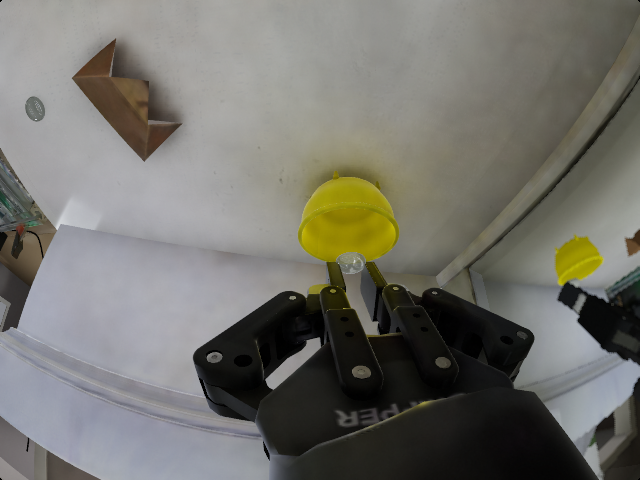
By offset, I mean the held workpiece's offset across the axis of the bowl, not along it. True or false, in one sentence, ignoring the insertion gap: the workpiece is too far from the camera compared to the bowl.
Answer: True, it is too far from the camera.
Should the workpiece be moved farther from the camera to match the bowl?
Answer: No
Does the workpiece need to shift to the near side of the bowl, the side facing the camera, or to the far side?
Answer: near
